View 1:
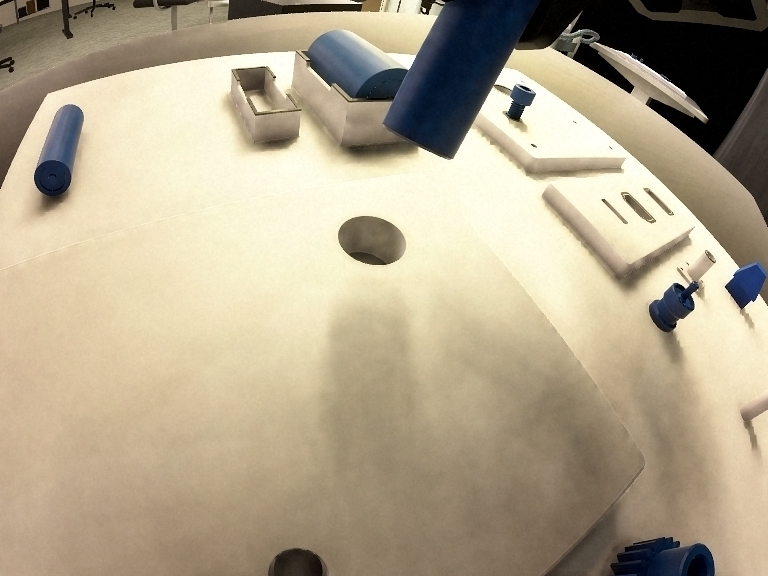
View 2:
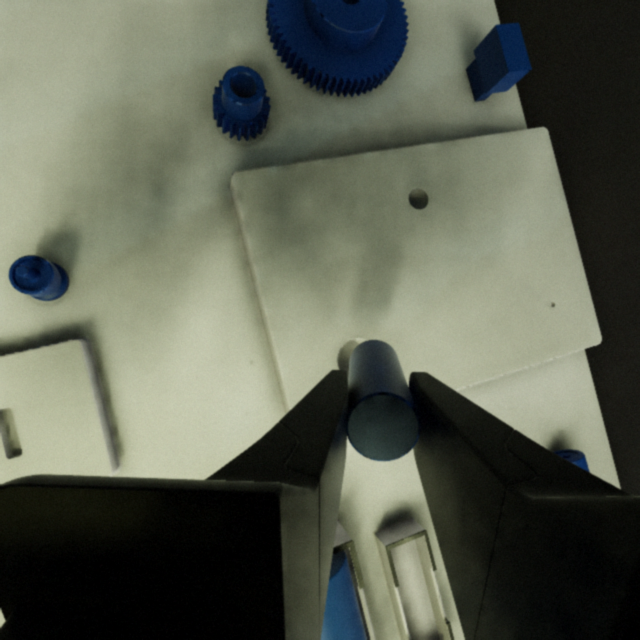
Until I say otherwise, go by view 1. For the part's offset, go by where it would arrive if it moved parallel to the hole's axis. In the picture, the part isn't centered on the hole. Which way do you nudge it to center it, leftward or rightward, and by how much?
Leftward, 3.3 mm
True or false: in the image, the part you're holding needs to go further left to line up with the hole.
True
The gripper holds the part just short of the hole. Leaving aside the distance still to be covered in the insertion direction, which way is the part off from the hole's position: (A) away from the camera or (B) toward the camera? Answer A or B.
A
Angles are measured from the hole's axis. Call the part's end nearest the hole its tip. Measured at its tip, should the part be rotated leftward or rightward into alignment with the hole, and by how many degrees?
Rightward, 10°
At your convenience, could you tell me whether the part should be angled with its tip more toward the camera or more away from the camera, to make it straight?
Away
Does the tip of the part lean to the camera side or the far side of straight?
It leans to the camera side, by 22°.
